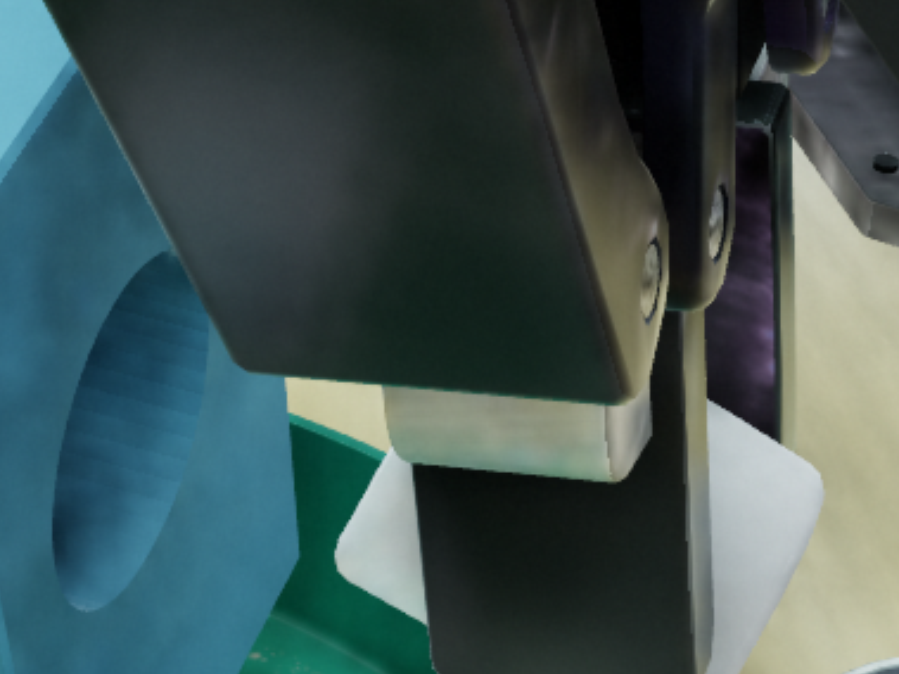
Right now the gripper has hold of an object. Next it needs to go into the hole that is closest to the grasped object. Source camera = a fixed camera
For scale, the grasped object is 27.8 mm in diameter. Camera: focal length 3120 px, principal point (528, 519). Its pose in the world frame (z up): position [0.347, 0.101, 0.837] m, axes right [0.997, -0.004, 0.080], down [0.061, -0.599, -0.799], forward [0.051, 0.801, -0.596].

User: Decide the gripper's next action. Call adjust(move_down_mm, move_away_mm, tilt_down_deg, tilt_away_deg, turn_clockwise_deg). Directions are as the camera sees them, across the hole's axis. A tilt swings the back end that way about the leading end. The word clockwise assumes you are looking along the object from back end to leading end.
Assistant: adjust(7.0, 4.4, -15, -16, 0)
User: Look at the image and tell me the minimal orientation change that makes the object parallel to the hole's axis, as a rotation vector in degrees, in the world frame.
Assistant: [-7, -20, -3]
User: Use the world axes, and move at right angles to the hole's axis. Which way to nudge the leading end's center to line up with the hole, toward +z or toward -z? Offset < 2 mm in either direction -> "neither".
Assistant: -z
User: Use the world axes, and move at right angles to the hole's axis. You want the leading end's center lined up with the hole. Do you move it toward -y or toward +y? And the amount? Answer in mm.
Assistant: 1 mm -y
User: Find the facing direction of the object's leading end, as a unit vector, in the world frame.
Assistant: [-0.89, 0.26, 0.37]
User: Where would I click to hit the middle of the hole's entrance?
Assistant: (133, 431)
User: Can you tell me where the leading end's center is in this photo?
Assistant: (408, 418)
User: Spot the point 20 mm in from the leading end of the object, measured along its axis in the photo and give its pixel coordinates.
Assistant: (619, 540)
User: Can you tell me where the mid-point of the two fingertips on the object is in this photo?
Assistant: (629, 572)
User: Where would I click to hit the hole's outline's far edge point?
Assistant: (192, 444)
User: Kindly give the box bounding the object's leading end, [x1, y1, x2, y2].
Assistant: [324, 272, 493, 562]
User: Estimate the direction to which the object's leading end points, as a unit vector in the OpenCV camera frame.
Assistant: [-0.86, -0.50, -0.06]
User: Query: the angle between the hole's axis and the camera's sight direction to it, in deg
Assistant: 70
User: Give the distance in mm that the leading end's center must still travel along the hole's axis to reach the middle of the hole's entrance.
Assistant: 24 mm
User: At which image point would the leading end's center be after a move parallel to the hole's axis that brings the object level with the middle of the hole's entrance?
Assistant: (137, 346)
